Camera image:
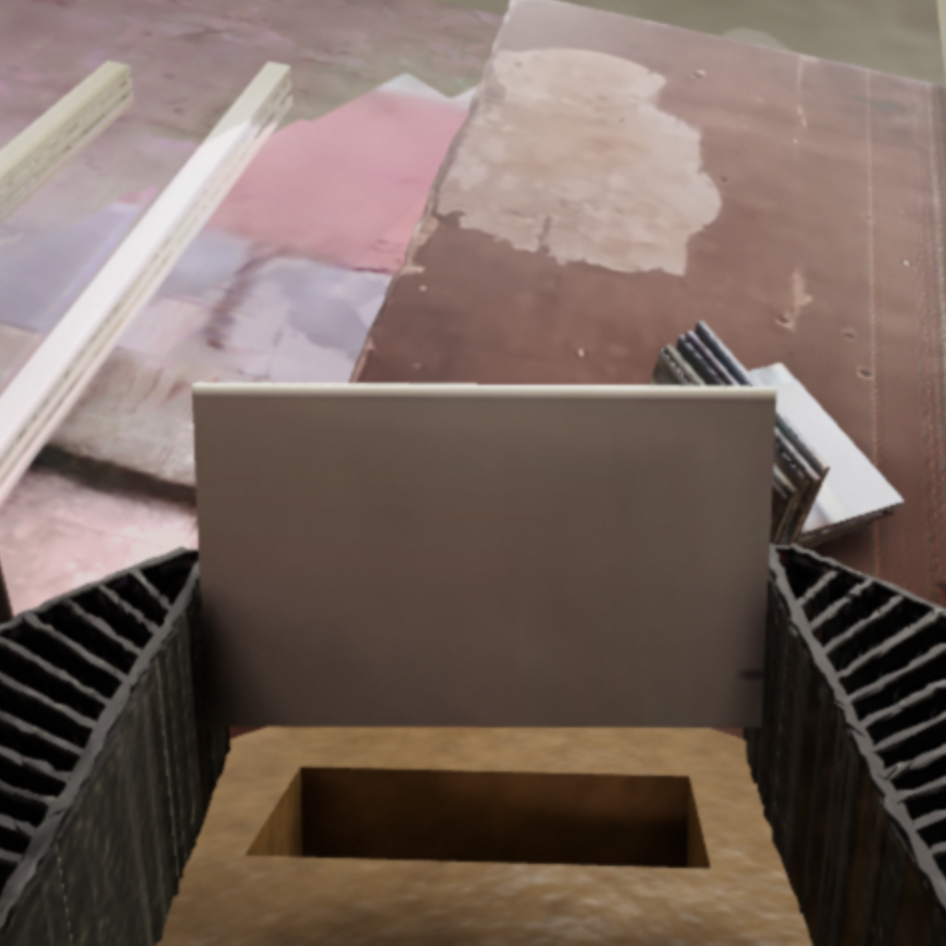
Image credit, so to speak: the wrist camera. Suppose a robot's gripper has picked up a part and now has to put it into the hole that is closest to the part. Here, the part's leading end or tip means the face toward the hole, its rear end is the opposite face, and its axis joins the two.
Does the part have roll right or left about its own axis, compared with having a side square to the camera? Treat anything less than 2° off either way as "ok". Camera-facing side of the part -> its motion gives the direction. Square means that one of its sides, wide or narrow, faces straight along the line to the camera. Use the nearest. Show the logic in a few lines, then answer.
Across its leading end, its midline runs from (236, 677) to (735, 679)
Square to the camera, that would run from (235, 679) to (734, 678)
So it's rolled about 1° left
Answer: ok
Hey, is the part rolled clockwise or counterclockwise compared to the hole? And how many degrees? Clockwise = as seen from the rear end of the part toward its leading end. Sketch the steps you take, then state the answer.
Across its leading end, its midline runs from (236, 677) to (735, 679)
Matched to the hole, that would run from (240, 672) to (737, 685)
So it's rolled about 4° counterclockwise
Answer: 4° counterclockwise
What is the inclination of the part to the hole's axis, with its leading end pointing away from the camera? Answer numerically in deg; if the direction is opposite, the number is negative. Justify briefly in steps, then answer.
If it were straight, the part would be seen about 73° from end-on
It's seen about 70° from end-on
Its rear end leans 73 - 70 = 3° towards the camera, so its leading end points away from the camera
Answer: 3
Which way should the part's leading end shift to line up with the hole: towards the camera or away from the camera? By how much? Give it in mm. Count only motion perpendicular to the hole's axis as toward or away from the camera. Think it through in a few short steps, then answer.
Leading end at (486, 678), hole at (485, 812)
Gap along the axis ≈ 27.9 mm
Pushed straight in, it lands at (485, 908)
Its miss has a component of 94.8 px towards the camera
Scale that way ≈ 3.4 px/mm
Offset = 94.8 / 3.4 = 27.9 mm
Answer: 27.9 mm away
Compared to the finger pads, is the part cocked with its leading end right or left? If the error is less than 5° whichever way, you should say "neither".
neither
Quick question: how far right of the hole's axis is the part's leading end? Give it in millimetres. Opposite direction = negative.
0.1
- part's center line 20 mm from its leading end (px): (487, 509)
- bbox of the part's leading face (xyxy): [205, 637, 761, 728]
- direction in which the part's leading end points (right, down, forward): [-0.01, 0.98, 0.18]
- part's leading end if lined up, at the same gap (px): (486, 619)
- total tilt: 4°
